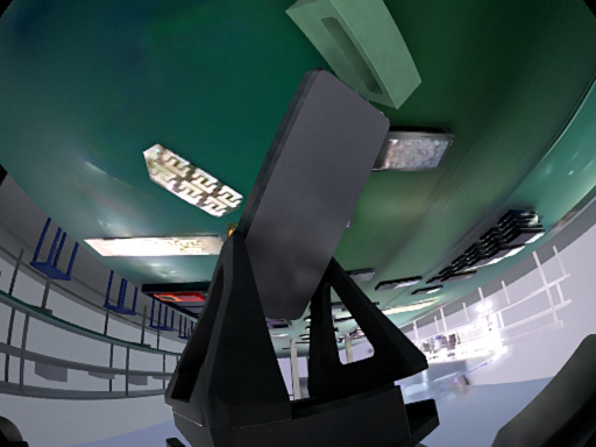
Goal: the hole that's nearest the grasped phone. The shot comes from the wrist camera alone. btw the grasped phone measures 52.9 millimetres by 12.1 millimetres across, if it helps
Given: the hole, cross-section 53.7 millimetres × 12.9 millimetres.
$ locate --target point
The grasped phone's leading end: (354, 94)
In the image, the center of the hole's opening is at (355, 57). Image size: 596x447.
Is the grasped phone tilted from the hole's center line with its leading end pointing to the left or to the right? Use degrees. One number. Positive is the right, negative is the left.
-17

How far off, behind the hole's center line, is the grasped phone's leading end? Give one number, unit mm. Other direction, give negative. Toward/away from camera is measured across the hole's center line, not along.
-2.6

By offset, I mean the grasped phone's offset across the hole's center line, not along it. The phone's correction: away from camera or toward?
Away from the camera.
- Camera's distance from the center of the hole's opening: 14.0 cm

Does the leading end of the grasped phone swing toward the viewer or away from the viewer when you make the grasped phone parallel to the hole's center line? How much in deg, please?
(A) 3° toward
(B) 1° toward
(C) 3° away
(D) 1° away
A
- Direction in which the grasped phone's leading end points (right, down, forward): [0.40, -0.90, -0.16]
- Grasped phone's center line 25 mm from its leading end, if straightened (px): (321, 129)

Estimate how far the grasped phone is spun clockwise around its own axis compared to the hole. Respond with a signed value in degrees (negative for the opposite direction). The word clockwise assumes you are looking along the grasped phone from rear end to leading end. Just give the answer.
-9

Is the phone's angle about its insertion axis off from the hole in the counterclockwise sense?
Yes.

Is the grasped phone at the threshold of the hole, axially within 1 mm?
No
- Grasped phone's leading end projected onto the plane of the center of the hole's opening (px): (374, 72)
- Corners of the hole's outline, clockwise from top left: (319, 19), (334, 16), (384, 95), (369, 91)
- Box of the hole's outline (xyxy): [319, 16, 384, 95]
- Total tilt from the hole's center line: 17°
